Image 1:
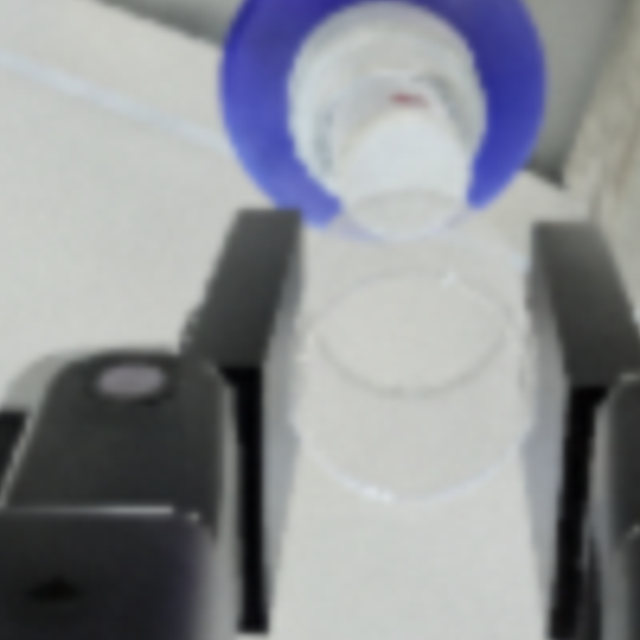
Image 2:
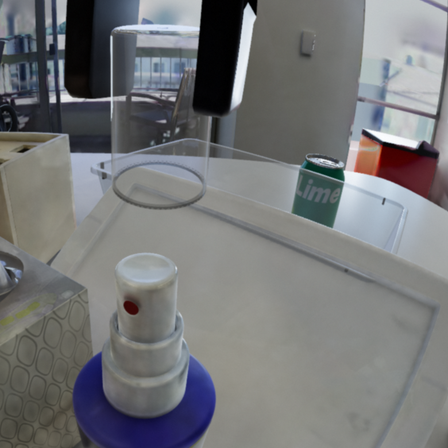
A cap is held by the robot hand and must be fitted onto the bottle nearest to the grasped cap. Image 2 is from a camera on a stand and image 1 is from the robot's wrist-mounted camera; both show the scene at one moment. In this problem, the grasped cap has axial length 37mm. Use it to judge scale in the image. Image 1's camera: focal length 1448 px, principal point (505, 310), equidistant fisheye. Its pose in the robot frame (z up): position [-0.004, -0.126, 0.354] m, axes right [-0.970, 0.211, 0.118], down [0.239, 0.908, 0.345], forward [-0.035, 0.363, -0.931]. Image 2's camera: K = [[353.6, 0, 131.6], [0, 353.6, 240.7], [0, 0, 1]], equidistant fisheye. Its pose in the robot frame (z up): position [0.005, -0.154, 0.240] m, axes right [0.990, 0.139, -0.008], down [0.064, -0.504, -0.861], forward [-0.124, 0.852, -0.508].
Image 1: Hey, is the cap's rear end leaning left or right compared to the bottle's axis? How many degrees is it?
1.5 degrees left

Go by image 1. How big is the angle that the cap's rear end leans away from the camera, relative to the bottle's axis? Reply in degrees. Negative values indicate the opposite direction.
-7.9

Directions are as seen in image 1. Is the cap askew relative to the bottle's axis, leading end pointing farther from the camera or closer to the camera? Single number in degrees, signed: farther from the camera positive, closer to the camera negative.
7.9

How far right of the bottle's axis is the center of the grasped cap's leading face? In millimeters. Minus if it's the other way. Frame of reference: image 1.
-2

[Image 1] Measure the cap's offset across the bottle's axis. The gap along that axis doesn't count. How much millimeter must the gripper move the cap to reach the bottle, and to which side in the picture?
2 mm to the right

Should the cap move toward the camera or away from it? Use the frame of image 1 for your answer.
toward

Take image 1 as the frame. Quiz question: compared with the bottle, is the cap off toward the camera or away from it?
Away from it
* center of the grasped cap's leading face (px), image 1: (409, 294)
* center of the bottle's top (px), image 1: (403, 177)
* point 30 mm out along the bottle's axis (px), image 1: (418, 255)
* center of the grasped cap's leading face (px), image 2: (159, 183)
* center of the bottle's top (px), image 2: (146, 267)
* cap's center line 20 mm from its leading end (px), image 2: (161, 104)
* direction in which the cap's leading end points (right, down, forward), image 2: [0.01, 0.78, 0.62]
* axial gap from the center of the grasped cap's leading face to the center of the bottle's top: 20 mm
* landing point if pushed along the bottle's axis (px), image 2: (157, 252)
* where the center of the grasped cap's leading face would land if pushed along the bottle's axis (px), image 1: (400, 239)

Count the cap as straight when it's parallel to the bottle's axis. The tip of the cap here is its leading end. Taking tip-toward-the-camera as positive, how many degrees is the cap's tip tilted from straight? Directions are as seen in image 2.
-8.0 degrees
